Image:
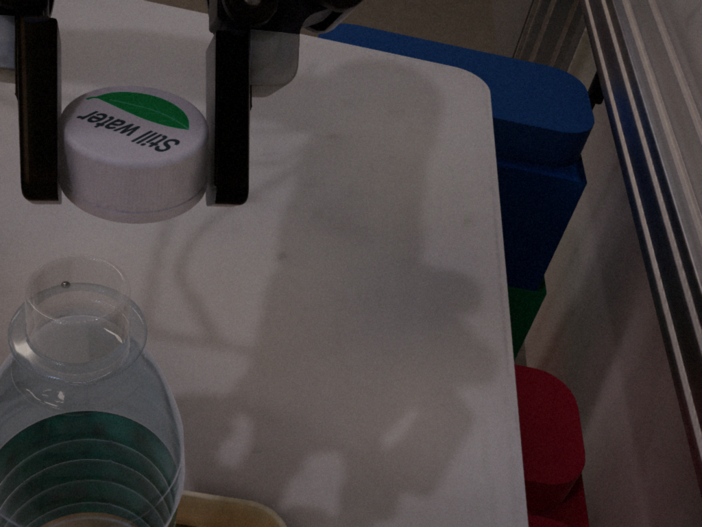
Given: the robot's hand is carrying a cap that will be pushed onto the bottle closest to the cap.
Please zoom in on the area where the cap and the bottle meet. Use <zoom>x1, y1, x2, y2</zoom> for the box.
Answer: <zoom>0, 70, 310, 380</zoom>
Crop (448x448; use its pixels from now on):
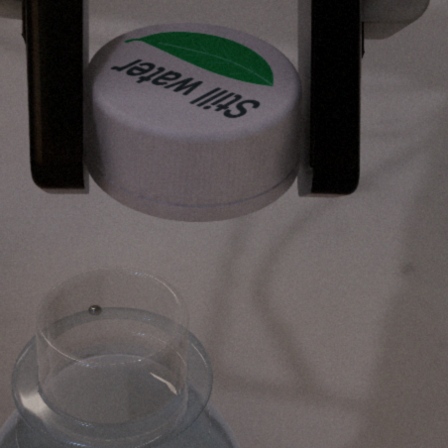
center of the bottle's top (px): [113, 314]
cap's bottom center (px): [194, 157]
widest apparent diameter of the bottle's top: 155 px
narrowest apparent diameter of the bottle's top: 105 px
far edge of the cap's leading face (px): [192, 98]
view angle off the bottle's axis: 45°

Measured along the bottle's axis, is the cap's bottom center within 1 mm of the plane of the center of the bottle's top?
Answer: no
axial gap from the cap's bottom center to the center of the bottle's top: 34 mm
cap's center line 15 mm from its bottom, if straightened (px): [197, 78]
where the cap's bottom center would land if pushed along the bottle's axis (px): [188, 310]

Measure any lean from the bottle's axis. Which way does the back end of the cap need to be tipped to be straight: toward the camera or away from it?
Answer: The back end needs to be tipped toward the camera.

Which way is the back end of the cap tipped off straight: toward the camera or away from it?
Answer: The back end is tipped away from the camera.

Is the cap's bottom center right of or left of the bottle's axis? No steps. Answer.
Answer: right

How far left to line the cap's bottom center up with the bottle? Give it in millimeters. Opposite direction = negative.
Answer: +13

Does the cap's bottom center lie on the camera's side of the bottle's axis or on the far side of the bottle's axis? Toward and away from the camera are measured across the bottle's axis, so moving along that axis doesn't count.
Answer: far side
